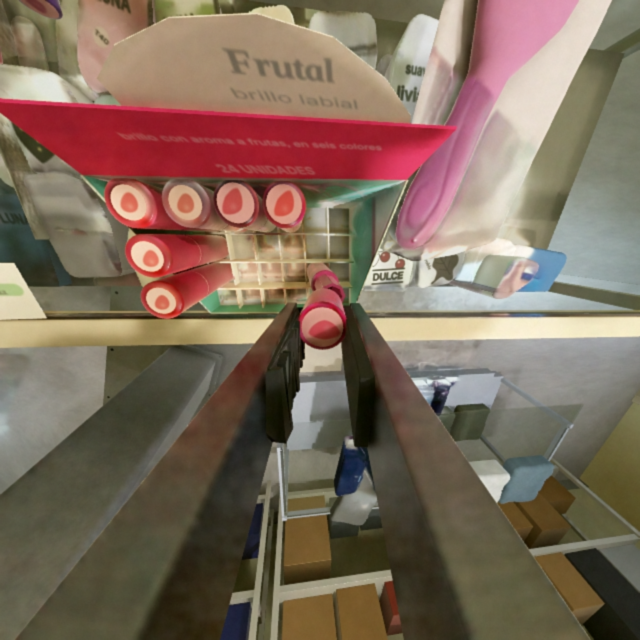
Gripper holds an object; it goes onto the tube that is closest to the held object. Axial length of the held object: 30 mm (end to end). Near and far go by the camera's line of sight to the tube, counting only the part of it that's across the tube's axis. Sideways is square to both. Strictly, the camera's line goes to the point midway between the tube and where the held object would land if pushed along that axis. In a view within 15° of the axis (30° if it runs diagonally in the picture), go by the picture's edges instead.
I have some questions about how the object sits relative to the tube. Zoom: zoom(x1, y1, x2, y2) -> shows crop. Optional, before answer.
zoom(260, 270, 360, 370)
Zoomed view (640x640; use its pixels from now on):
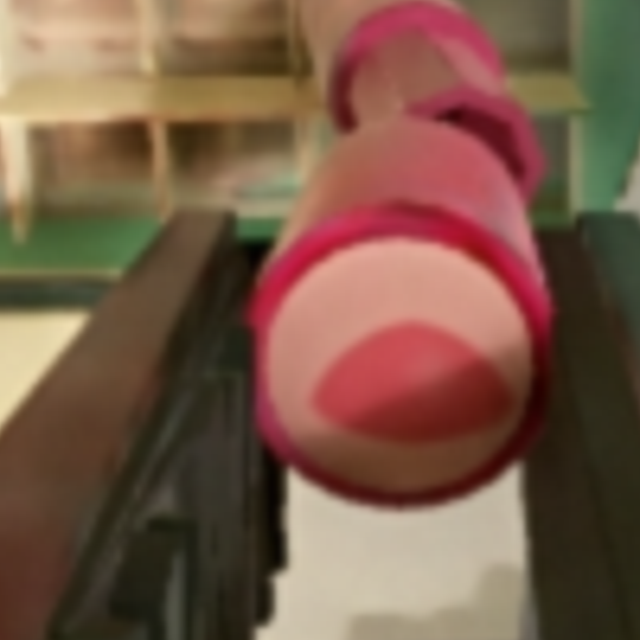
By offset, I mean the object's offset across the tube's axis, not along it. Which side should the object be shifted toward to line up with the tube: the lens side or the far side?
the lens side
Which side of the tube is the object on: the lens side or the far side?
the far side
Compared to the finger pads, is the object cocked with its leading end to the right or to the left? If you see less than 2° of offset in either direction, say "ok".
ok
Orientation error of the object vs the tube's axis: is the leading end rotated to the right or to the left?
Right
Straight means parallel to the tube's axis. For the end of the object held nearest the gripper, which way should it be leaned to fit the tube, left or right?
right
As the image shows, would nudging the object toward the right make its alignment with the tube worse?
No
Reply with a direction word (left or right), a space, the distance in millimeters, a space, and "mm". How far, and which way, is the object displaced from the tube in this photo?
left 6 mm
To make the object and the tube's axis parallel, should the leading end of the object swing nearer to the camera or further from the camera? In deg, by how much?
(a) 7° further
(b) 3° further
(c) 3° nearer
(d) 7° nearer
d
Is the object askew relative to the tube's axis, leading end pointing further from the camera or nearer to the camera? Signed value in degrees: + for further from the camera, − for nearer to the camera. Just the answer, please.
7
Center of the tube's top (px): (462, 168)
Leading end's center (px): (408, 233)
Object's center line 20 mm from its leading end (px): (402, 312)
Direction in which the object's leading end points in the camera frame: [0.03, -0.29, 0.96]
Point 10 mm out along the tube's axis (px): (485, 206)
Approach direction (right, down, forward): [-0.10, -0.36, 0.93]
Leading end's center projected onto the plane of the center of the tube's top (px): (401, 216)
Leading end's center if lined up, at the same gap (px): (471, 183)
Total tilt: 9°
